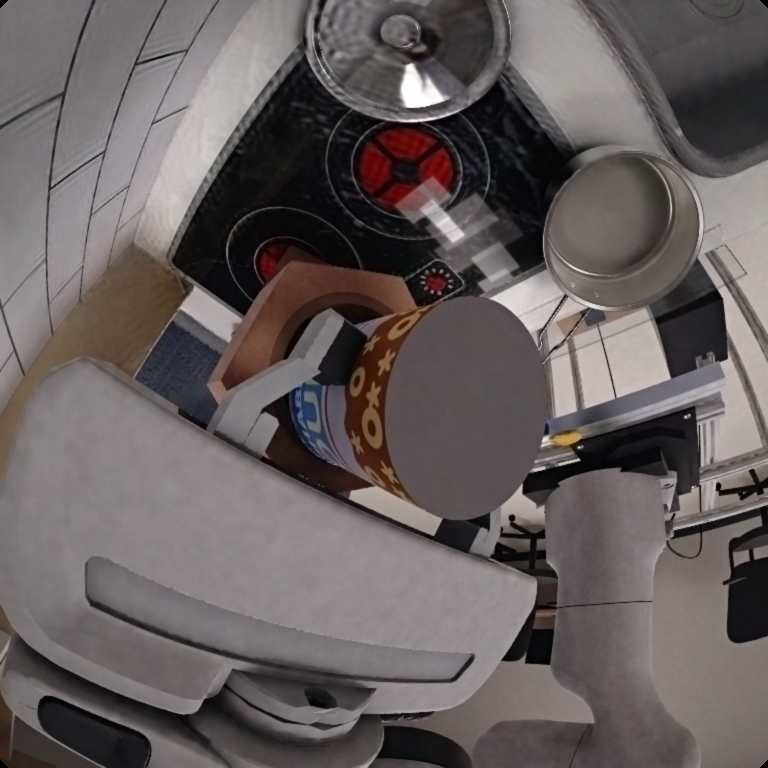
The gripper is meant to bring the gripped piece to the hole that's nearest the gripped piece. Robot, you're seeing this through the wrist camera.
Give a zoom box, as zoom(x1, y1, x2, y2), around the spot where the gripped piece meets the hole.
zoom(230, 210, 620, 600)
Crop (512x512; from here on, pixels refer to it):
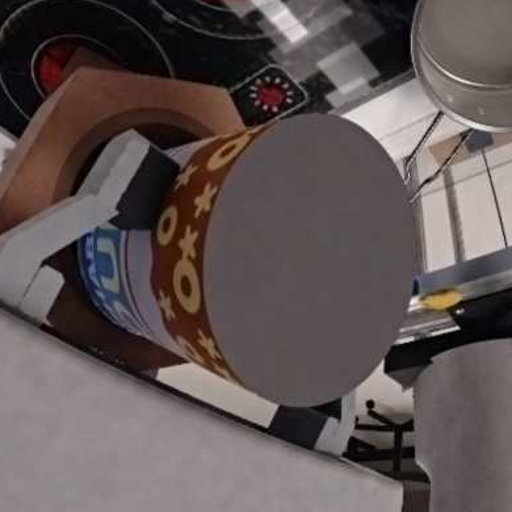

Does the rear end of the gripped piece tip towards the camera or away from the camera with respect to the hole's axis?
Towards

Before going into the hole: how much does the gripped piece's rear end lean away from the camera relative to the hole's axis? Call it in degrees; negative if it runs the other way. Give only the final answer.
-4

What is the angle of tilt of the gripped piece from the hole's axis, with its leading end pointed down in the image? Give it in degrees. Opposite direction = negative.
-3

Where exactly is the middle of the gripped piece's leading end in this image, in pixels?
x=167, y=244

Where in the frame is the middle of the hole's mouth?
x=163, y=220

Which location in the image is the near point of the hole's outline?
x=67, y=223

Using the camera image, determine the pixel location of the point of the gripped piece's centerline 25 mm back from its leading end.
x=203, y=249

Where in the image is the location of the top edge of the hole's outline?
x=159, y=122

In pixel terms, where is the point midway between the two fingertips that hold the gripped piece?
x=261, y=230

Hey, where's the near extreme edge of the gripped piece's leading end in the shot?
x=76, y=250

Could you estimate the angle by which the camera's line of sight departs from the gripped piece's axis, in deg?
26

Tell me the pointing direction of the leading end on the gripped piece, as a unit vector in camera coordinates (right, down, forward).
[-0.50, -0.02, 0.87]

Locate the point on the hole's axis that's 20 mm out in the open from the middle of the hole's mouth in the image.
x=193, y=217

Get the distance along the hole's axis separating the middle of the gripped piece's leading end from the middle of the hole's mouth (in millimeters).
2.6

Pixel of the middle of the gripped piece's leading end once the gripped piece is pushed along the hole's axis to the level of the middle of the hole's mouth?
x=164, y=244
